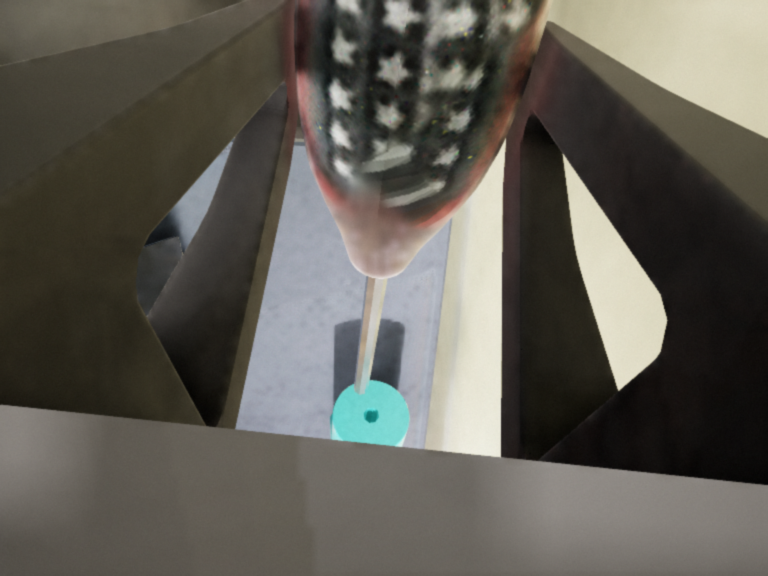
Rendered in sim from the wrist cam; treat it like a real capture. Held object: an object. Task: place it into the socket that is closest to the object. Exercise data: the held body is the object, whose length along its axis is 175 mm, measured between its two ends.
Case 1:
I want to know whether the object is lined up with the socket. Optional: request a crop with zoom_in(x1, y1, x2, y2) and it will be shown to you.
zoom_in(300, 340, 420, 460)
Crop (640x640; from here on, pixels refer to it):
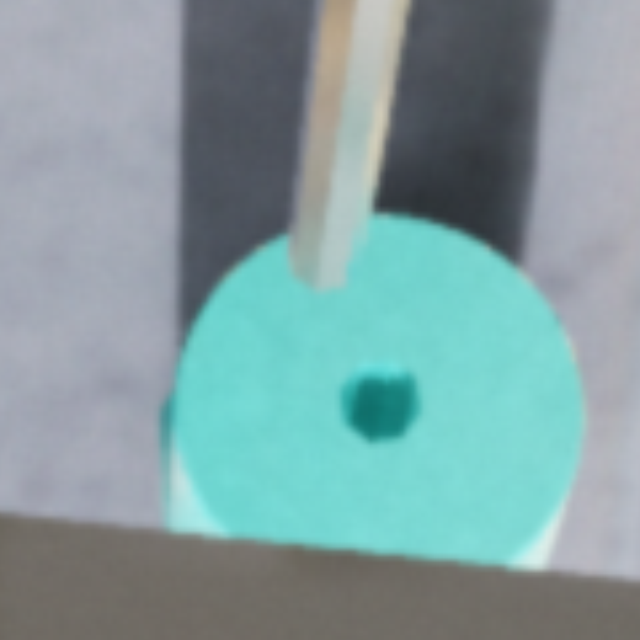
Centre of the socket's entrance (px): (380, 401)
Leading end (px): (324, 261)
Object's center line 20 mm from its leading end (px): (341, 145)
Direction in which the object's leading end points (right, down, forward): [-0.09, 0.51, 0.85]
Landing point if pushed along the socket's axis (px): (306, 411)
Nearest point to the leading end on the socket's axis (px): (406, 250)

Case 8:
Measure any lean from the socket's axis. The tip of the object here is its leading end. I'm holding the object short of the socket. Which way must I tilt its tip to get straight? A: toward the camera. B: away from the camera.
A

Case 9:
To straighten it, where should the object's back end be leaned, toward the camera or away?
It should be leaned away from the camera.

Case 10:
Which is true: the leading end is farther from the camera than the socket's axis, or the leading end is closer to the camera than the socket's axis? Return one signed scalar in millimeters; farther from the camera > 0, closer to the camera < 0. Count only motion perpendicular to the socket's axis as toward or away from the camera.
-2

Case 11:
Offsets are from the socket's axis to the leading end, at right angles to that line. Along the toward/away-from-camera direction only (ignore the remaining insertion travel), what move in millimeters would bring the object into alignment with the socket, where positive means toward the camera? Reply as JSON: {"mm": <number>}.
{"mm": -2}
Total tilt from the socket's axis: 4°
